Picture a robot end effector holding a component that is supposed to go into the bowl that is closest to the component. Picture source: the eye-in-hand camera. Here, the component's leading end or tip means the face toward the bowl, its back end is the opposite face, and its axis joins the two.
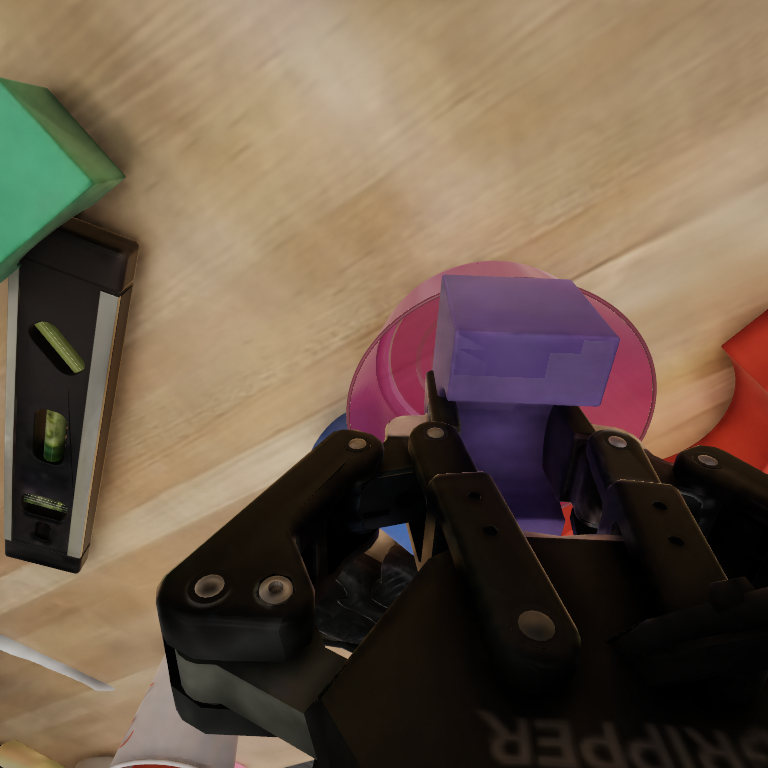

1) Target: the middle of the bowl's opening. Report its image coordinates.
[497, 420]
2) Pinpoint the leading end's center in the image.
[488, 387]
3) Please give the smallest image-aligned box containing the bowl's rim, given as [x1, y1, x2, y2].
[349, 281, 653, 521]
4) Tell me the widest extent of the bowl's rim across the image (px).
305
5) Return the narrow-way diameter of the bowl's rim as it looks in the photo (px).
237
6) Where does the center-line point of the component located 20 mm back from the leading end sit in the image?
[498, 424]
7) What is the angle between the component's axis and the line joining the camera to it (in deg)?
33
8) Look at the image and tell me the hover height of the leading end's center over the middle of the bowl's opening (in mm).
23.5
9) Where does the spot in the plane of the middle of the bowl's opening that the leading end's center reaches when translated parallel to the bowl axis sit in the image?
[478, 351]
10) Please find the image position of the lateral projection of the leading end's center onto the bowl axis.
[508, 461]
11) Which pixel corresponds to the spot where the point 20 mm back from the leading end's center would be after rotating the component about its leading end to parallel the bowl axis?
[498, 426]
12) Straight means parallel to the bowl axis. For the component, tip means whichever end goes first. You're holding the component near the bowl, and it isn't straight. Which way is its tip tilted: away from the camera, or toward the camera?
away
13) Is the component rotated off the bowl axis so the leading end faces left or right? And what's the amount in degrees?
1 deg left
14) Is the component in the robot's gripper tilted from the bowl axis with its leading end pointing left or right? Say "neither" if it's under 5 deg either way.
neither
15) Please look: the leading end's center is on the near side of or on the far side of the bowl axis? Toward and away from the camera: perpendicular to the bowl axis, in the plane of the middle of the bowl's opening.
near side
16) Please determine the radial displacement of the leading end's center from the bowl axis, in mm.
33.2
